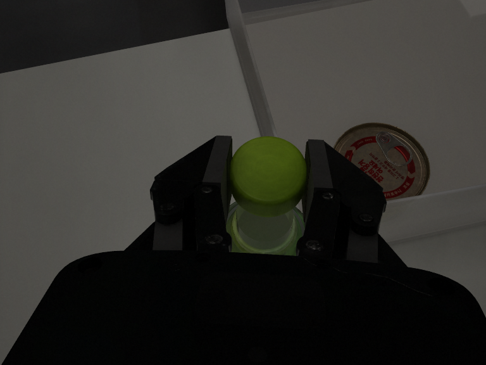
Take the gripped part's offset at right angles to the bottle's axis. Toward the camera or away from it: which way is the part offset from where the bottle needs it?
Away
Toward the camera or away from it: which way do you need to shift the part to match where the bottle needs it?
Toward
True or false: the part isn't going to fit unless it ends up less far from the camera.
True
